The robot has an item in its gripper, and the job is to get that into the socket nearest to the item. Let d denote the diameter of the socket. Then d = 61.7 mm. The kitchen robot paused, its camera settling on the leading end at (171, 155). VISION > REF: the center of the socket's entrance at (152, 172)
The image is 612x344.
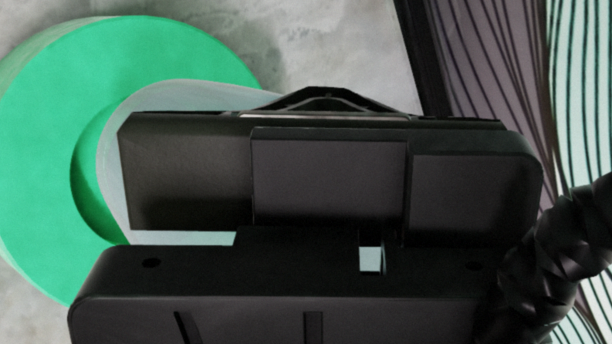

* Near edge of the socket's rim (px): (74, 147)
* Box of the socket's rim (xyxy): [69, 92, 224, 250]
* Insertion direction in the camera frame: [-0.65, -0.19, 0.74]
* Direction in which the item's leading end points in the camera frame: [-0.65, -0.35, 0.67]
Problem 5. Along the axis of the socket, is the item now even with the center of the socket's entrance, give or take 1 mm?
No
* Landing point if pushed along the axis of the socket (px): (148, 147)
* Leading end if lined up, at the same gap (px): (175, 181)
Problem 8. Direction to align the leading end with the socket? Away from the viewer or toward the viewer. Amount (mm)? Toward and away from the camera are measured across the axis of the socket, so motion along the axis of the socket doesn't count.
Away, 4.7 mm
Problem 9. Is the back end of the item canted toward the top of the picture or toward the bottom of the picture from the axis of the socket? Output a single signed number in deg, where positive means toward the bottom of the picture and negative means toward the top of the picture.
8.9
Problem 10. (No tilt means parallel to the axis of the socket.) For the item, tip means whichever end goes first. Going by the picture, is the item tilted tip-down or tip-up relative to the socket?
tip-up
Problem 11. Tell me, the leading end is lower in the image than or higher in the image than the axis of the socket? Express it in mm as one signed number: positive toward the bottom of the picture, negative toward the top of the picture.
-8.6
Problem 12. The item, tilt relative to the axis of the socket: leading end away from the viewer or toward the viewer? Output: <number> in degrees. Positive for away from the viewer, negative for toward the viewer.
-5.1
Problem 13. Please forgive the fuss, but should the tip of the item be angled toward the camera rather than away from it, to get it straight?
No
